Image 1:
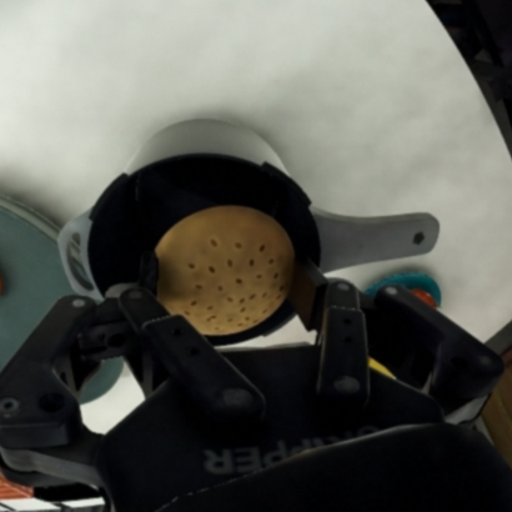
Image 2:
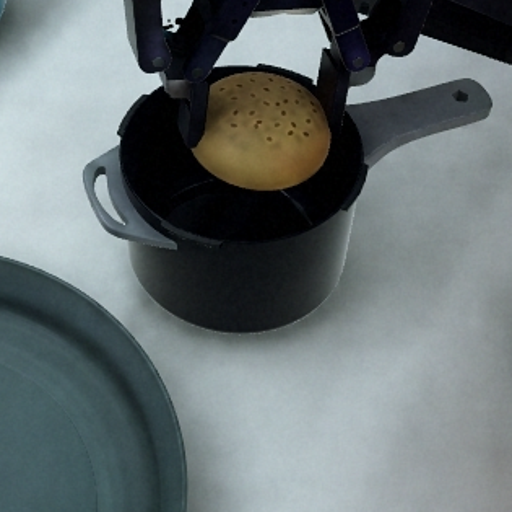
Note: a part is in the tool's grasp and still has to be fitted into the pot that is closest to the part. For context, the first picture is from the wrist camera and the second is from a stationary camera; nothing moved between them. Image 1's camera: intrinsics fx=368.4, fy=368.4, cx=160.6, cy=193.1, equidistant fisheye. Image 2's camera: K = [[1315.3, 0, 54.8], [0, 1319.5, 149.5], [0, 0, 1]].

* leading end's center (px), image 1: (222, 269)
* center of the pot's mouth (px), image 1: (203, 267)
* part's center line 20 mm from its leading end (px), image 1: (227, 297)
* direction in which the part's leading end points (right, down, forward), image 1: [0.03, -0.42, 0.91]
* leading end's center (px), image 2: (257, 137)
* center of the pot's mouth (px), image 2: (240, 150)
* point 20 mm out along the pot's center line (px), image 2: (241, 120)
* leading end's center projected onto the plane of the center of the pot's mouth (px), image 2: (257, 143)
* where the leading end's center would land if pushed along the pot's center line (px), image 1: (222, 264)
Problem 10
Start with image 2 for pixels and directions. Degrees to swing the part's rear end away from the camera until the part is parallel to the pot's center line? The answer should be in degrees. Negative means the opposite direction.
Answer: -1.3
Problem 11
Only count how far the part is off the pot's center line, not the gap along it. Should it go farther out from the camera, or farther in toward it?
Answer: Farther in toward the camera, 5 mm.
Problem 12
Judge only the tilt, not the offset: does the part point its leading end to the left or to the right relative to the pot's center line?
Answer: left
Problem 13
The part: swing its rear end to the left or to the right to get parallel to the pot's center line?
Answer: left
